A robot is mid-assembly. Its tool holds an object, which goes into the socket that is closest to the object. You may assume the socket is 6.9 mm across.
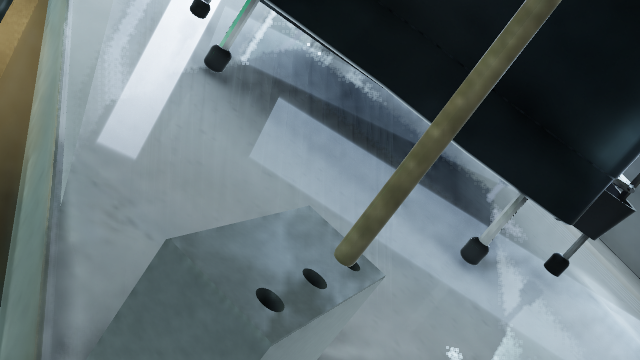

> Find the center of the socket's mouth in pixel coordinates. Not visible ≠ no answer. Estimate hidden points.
[314, 278]
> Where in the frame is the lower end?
[341, 260]
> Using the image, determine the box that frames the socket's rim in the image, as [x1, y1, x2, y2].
[302, 268, 327, 289]
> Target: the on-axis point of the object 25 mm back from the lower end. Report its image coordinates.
[404, 180]
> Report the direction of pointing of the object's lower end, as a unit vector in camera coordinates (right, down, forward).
[-0.56, 0.77, 0.31]
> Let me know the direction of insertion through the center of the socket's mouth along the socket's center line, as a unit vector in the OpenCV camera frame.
[-0.56, 0.76, 0.32]
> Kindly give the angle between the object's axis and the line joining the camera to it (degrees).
67°
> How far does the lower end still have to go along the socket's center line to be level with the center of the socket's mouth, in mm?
5.9 mm
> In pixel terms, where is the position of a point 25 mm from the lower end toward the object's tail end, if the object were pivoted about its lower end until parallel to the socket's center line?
[404, 180]
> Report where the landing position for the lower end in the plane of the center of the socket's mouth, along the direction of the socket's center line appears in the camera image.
[327, 278]
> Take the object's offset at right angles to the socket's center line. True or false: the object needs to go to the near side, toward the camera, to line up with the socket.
True
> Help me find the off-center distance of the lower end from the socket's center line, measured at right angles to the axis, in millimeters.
5.1 mm
